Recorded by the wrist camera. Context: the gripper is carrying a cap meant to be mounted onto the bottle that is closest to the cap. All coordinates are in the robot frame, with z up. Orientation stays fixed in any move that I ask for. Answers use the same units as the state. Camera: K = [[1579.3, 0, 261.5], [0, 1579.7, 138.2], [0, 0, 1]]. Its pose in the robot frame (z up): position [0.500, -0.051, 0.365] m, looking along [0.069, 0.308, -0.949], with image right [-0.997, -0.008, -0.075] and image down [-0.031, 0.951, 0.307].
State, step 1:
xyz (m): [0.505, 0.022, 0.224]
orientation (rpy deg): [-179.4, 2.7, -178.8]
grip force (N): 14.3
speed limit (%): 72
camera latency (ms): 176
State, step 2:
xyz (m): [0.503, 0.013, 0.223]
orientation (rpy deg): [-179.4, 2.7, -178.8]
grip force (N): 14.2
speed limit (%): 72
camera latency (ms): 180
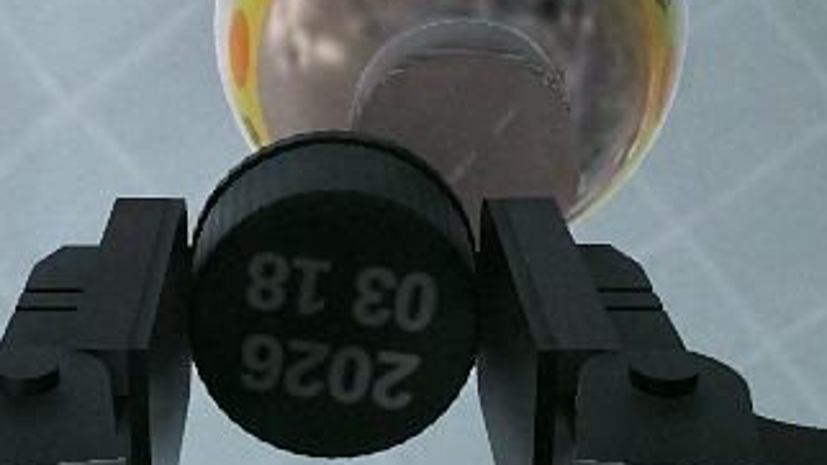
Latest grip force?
14.2 N

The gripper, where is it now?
[0.503, 0.013, 0.223]

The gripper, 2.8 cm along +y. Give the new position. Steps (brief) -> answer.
Now at [0.503, 0.013, 0.223]
Move by [0.000, 0.028, 0.000]
x: 0.503 + 0.000 = 0.503
y: 0.013 + 0.028 = 0.041
z: 0.223 + 0.000 = 0.223
Final answer: [0.503, 0.041, 0.223]
